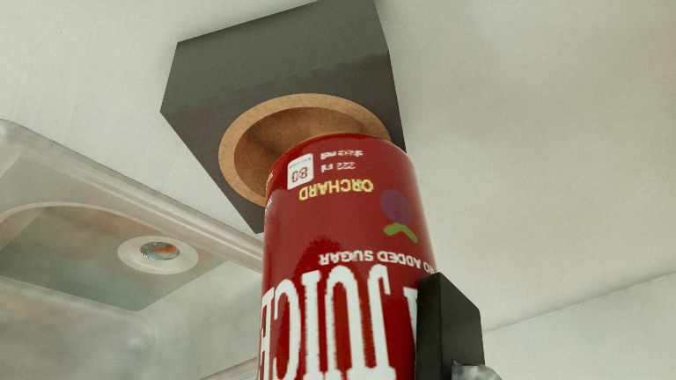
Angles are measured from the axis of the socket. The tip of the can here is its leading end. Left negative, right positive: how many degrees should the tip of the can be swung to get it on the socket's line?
-2.2°
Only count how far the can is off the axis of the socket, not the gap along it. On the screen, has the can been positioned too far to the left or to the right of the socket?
It has been positioned too far to the right.
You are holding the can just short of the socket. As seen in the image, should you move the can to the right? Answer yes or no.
No
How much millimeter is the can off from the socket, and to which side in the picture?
12.8 mm to the right
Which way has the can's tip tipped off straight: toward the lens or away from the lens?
Toward the lens, by 2.6°.
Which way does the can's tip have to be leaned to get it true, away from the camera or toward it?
Away
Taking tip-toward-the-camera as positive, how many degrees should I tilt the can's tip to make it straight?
-2.6 degrees
